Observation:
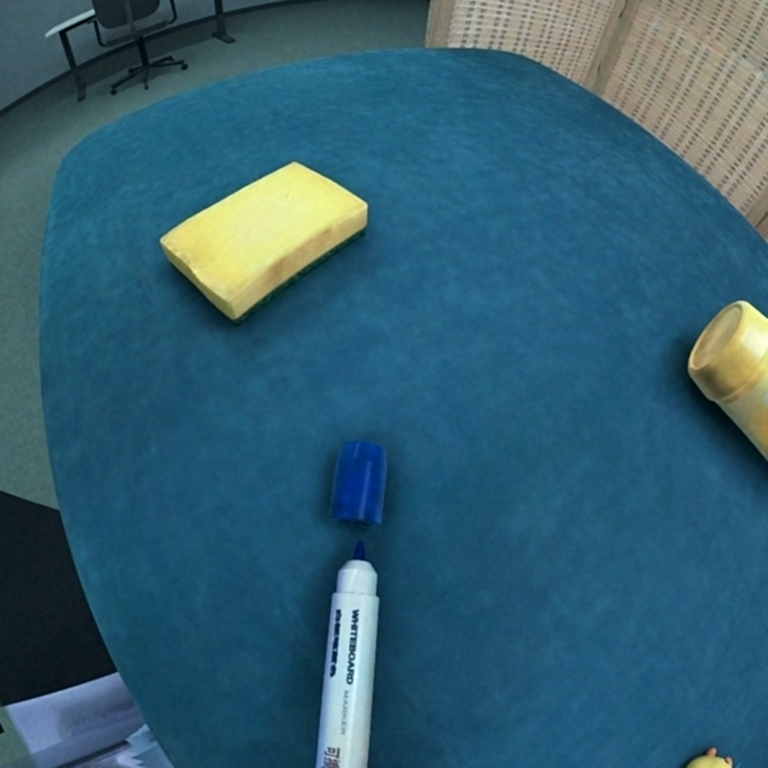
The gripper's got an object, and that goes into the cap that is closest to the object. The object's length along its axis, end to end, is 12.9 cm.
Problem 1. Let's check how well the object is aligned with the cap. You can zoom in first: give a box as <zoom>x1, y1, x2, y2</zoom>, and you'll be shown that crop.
<zoom>280, 480, 430, 630</zoom>
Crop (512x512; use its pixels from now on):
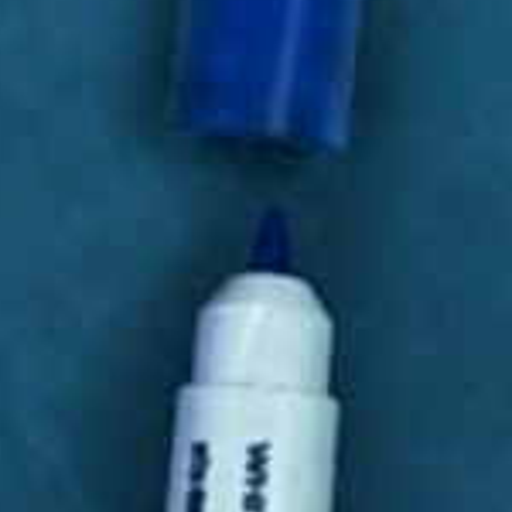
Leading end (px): (275, 210)
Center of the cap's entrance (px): (254, 143)
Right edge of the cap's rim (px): (318, 151)
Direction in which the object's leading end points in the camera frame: [0.06, -0.76, 0.65]
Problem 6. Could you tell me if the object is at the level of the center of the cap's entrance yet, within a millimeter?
No
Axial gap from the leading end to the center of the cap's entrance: 0.0071 m
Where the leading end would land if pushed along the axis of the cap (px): (283, 144)
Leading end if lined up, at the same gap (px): (247, 208)
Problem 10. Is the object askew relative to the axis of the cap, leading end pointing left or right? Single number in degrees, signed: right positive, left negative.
-1.3
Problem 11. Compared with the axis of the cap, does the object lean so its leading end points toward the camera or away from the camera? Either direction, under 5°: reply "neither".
Away
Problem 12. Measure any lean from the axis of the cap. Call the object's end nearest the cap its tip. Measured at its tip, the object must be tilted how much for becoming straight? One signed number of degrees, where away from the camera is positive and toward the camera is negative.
-14.9°
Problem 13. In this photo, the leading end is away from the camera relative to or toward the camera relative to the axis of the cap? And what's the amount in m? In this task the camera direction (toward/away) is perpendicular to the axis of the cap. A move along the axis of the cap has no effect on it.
Unclear from this view: probably between 0.0160 m toward and 0.0030 m away. A closer look or another angle would help.
